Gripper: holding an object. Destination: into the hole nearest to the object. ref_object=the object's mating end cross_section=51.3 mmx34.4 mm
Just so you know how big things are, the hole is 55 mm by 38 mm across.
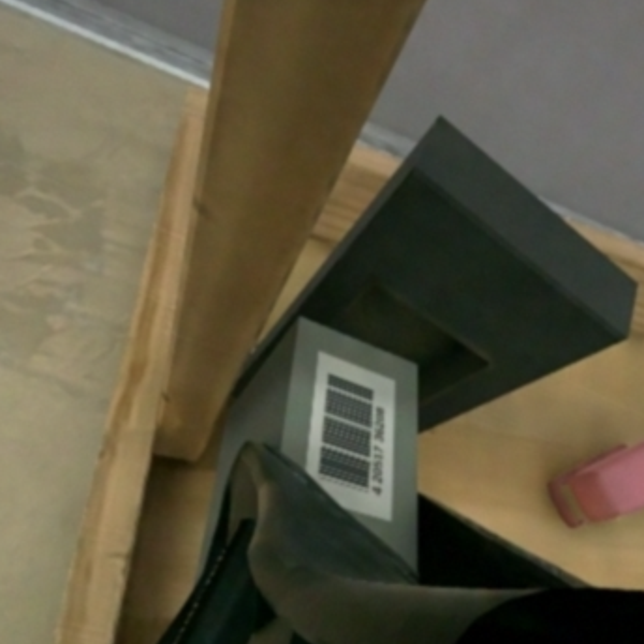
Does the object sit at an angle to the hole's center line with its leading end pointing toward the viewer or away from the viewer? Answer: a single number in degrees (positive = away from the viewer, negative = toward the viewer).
7
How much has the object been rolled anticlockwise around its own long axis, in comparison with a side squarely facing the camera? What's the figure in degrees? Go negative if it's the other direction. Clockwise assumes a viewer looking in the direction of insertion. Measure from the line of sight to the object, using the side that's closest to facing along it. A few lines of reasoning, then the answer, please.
Across its leading end, its midline runs from [259, 368] to [365, 409]
Square to the camera, that would run from [254, 383] to [374, 396]
So it's rolled about 24° clockwise
=> -24
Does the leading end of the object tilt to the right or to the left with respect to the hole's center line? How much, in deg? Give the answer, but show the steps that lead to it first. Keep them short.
Leading end at [314, 389]
20 mm back along its center line: [307, 450]
If it were straight, that would be at [286, 447]
The difference has a component of 20.7 px to the right
At about 3.72 px/mm, that's 20.7 / 3.72 = 5.6 mm
Its back end leans asin(5.6 / 20) = 16° that way, so its leading end points to the left
=> 16° left
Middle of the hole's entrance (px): [378, 364]
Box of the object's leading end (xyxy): [228, 312, 418, 443]
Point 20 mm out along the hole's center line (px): [354, 418]
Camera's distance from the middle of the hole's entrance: 16.3 cm
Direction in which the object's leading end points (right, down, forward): [0.09, -0.86, 0.50]
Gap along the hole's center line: 16.4 mm
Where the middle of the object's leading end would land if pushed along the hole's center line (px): [335, 346]
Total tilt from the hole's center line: 17°
